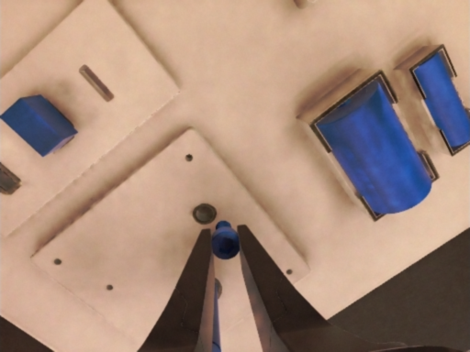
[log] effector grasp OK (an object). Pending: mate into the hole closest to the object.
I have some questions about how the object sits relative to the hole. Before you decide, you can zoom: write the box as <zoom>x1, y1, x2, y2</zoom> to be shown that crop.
<zoom>170, 200, 280, 310</zoom>
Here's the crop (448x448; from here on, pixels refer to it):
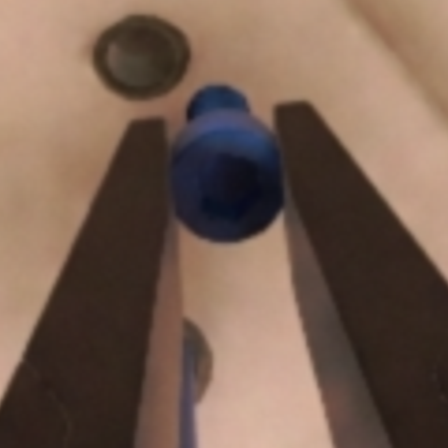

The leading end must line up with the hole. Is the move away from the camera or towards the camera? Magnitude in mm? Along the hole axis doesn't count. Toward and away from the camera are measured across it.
towards, 7.1 mm

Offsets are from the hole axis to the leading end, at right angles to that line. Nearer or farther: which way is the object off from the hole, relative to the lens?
Farther

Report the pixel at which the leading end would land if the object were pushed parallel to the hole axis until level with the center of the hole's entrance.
[216, 101]

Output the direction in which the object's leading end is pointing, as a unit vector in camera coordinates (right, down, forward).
[-0.08, -0.10, 0.99]

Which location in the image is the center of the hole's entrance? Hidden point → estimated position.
[141, 58]

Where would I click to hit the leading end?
[218, 114]

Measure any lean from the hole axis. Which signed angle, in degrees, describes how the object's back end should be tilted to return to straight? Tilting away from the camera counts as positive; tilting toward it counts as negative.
+14°

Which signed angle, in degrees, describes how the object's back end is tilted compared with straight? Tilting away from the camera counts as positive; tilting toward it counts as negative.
-14°
